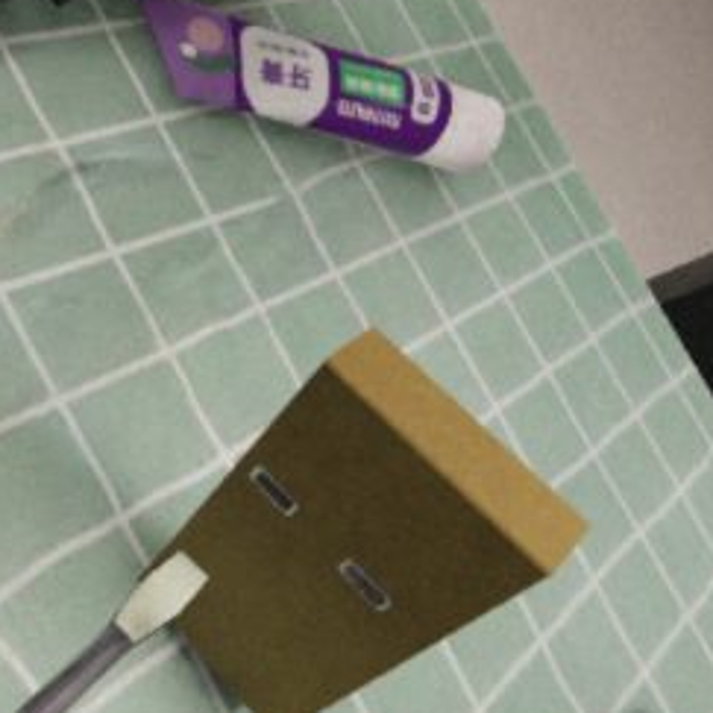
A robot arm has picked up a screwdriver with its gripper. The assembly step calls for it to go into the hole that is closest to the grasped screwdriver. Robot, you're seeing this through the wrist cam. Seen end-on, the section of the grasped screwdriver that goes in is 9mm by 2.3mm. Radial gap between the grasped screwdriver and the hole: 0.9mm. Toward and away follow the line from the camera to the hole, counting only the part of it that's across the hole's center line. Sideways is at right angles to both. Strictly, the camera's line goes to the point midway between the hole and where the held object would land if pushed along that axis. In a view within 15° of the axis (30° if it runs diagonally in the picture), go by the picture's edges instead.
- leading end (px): (193, 565)
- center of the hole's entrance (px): (273, 491)
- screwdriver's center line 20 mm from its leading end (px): (137, 618)
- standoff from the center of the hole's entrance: 33.2 mm
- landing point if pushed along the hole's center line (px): (286, 491)
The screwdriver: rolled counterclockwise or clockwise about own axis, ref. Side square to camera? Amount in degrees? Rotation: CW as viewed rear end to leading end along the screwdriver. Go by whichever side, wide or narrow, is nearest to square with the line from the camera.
4° counterclockwise
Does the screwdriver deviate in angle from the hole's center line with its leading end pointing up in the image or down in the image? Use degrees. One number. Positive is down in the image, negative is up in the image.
-4
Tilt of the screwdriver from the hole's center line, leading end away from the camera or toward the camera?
away
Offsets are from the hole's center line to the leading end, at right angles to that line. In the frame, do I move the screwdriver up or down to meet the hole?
up
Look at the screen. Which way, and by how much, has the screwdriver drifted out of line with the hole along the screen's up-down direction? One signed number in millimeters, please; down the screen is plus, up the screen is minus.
+1.8 mm
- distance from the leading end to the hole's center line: 3.6 mm
